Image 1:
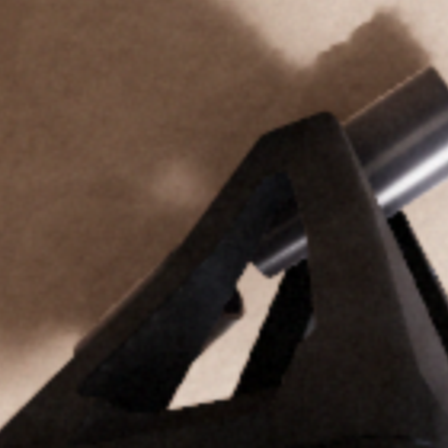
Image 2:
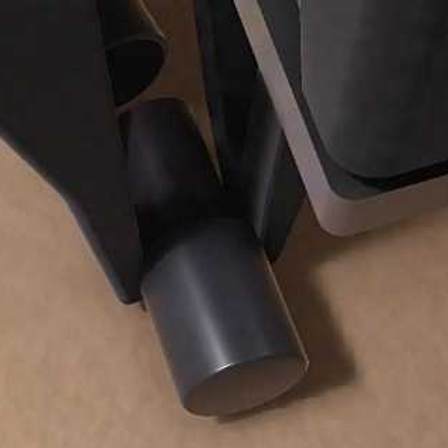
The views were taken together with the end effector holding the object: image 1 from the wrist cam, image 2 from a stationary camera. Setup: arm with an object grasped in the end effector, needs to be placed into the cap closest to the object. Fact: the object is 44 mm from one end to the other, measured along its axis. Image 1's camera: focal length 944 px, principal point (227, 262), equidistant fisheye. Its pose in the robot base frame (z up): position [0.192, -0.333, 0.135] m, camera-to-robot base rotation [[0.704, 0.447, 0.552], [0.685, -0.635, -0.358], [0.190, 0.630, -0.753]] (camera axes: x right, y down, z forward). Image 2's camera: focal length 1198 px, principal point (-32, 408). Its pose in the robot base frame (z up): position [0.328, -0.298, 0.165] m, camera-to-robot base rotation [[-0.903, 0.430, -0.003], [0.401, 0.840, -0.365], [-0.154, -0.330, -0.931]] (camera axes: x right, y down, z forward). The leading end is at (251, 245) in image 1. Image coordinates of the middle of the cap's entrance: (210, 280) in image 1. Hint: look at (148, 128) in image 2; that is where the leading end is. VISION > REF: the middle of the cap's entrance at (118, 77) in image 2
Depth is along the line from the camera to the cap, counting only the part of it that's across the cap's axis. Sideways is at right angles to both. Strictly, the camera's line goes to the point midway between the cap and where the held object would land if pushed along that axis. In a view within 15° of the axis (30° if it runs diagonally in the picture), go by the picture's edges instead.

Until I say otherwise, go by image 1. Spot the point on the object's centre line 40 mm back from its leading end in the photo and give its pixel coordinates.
(443, 118)
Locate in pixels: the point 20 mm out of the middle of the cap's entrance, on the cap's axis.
(289, 207)
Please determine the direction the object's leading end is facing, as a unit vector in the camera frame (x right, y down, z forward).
[-0.80, 0.53, 0.29]
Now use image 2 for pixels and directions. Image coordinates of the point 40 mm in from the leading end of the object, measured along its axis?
(236, 364)
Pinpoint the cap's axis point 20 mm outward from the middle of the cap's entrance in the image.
(179, 179)
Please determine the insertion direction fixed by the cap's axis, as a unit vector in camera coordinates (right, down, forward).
[-0.40, -0.84, 0.36]
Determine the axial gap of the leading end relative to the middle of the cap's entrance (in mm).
10.3 mm
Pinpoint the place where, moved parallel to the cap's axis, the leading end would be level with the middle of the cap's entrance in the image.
(117, 76)
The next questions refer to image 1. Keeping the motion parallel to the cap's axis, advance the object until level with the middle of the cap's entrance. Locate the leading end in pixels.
(211, 282)
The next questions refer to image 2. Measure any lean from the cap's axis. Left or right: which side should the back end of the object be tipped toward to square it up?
Right
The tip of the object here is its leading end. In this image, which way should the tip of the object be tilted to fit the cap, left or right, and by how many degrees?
Left, 8.8 degrees
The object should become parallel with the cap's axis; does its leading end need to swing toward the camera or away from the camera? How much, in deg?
toward, 4.6°
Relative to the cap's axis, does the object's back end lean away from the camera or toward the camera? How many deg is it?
toward, 4.6°
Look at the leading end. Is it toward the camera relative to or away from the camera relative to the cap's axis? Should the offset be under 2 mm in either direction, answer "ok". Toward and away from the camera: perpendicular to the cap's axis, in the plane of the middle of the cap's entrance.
ok
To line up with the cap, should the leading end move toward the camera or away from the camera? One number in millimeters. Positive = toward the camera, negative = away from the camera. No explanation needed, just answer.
-0.4
